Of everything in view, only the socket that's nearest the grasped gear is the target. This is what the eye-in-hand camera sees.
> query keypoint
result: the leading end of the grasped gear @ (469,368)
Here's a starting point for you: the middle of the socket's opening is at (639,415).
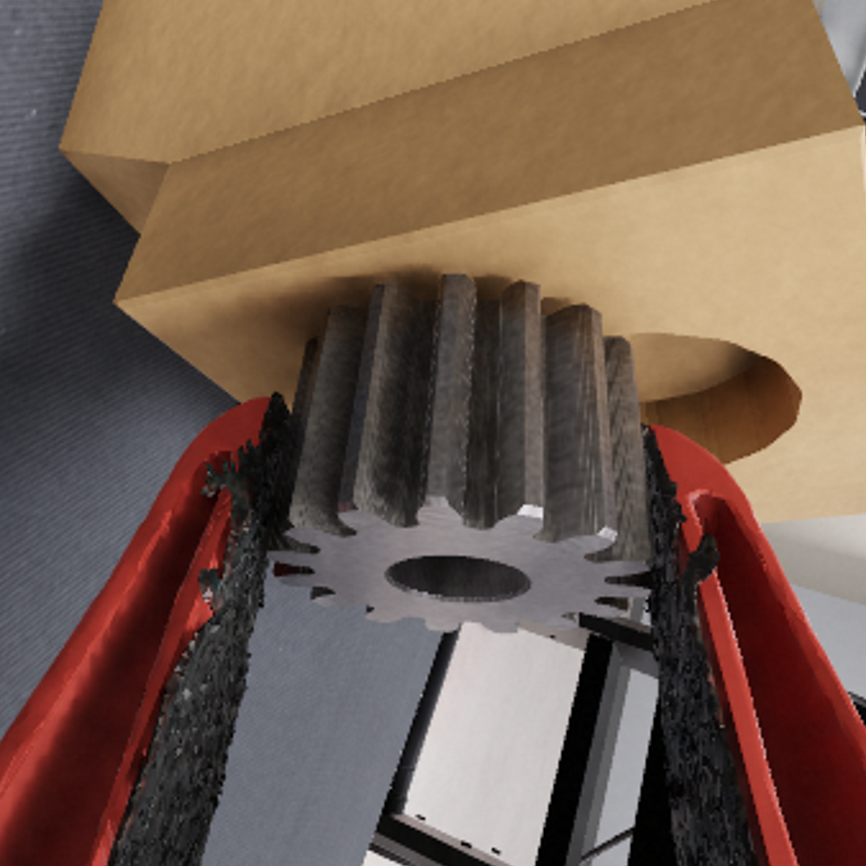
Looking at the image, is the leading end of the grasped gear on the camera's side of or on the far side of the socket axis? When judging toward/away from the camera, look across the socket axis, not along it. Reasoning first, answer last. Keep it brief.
Leading end at (469,368), socket at (639,415)
Gap along the axis ≈ 2.1 mm
Pushed straight in, it lands at (470,354)
Its miss has a component of 62.0 px towards the camera
Scale that way ≈ 3.58 px/mm
Offset = 62.0 / 3.58 = 17.3 mm
Final answer: Camera's side
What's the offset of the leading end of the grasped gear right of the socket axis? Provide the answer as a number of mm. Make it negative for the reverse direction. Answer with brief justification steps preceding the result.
Leading end at (469,368), socket at (639,415)
Gap along the axis ≈ 2.1 mm
Pushed straight in, it lands at (470,354)
Its miss has a component of 166.4 px left
Scale that way ≈ 7.36 px/mm
Offset = 166.4 / 7.36 = 22.6 mm
Final answer: -22.6
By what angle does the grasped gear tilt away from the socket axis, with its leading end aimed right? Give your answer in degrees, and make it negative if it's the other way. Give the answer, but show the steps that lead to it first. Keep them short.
Leading end at (469,368)
20 mm back along its center line: (460,527)
If it were straight, that would be at (462,528)
The difference has a component of 1.0 px left
At about 8.89 px/mm, that's 1.0 / 8.89 = 0.1 mm
Its back end leans asin(0.1 / 20) = 0° that way
Final answer: 0
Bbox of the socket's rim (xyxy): [488, 334, 799, 477]
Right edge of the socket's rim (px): (799,415)
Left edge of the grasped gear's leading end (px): (311,368)
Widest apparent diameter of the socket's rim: 313 px
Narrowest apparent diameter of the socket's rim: 143 px
